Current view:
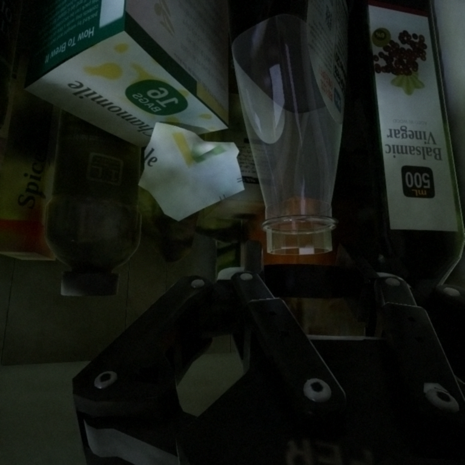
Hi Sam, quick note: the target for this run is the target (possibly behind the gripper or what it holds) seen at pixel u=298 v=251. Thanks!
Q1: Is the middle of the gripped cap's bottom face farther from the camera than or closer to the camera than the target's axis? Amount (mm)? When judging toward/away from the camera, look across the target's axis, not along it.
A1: Unclear from this view: probably between 9.0 mm closer and 10.0 mm farther. A closer look or another angle would help.

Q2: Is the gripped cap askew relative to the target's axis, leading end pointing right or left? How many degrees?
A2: 1 degree right

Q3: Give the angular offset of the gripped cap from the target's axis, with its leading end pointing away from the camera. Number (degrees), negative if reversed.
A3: -1

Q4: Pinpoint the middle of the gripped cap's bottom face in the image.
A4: (300, 266)

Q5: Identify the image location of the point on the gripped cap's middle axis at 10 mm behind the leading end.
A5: (300, 286)

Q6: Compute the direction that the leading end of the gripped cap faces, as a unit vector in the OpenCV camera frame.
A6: [0.02, -0.99, 0.16]

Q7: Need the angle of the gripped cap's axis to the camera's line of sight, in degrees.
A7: 87

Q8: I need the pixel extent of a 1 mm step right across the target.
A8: 1.9

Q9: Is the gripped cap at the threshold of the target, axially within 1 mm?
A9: no

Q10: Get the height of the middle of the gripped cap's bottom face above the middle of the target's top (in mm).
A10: 7.9

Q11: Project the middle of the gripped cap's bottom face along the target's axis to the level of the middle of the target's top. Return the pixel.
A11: (299, 250)

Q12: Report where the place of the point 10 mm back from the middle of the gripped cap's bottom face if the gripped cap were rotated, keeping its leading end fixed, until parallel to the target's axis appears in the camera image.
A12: (300, 286)
